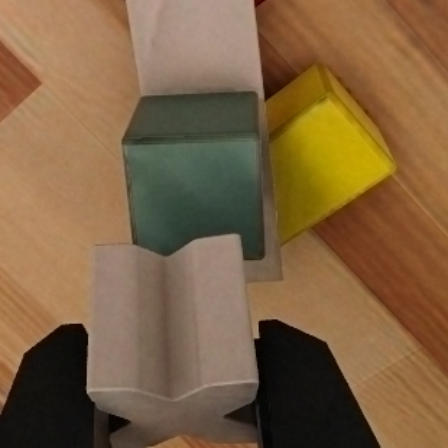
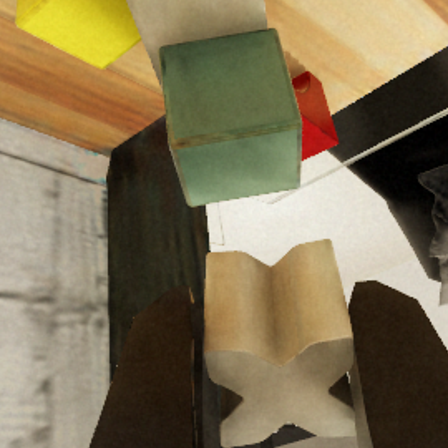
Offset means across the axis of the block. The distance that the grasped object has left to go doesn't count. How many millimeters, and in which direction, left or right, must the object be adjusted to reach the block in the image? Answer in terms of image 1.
2.2 mm, right
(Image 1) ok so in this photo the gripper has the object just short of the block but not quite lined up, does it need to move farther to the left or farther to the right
farther to the right
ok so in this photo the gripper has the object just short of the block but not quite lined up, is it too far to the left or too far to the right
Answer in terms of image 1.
too far to the left
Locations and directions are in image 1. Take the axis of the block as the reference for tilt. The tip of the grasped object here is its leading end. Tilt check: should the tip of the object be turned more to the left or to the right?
right
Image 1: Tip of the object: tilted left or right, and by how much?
Left by 10°
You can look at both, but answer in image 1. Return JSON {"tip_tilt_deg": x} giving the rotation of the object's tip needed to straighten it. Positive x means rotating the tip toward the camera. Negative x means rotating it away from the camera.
{"tip_tilt_deg": -27}
